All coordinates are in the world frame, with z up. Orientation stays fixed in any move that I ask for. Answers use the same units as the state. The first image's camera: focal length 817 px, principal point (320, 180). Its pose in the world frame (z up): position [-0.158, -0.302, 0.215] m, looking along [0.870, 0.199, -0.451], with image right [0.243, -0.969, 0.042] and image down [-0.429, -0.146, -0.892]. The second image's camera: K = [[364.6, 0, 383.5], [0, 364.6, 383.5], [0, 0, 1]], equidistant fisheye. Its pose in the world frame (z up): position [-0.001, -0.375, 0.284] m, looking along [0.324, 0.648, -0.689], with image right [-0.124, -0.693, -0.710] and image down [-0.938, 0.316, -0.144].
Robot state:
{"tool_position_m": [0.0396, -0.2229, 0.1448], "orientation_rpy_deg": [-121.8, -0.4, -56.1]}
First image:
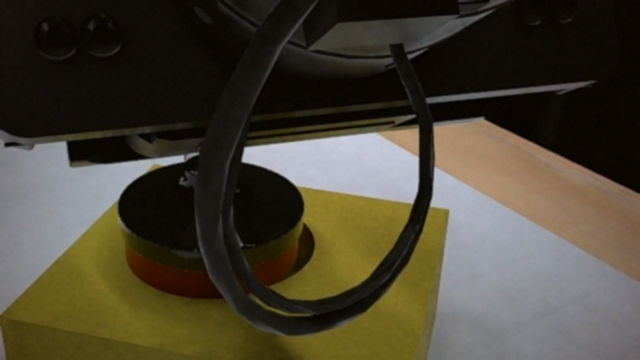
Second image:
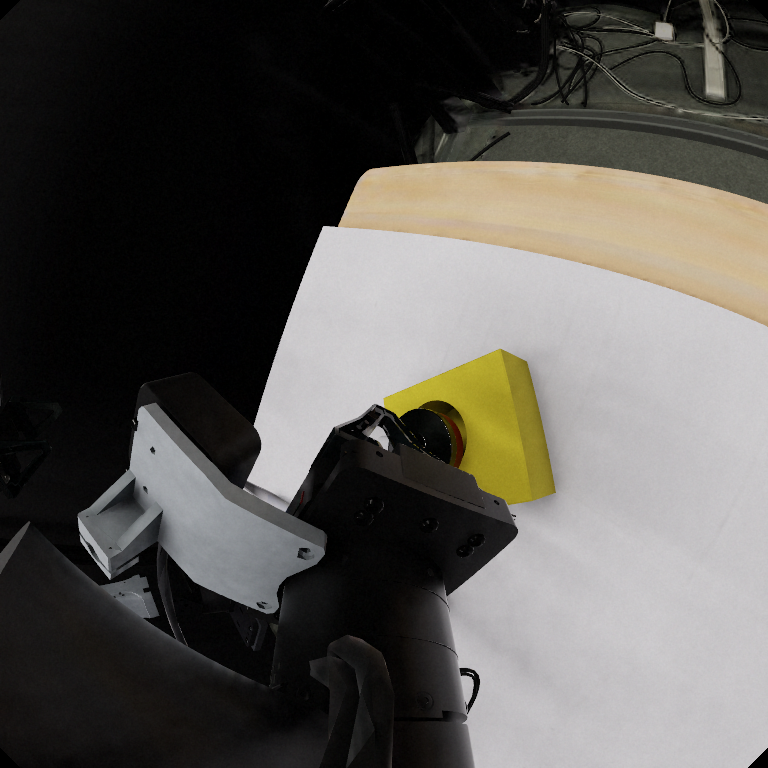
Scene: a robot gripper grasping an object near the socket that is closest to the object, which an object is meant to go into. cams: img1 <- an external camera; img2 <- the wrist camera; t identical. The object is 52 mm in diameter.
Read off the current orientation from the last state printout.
[-121.8, -0.4, -56.1]
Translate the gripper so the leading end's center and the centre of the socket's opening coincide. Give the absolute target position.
[0.0458, -0.2249, 0.1439]
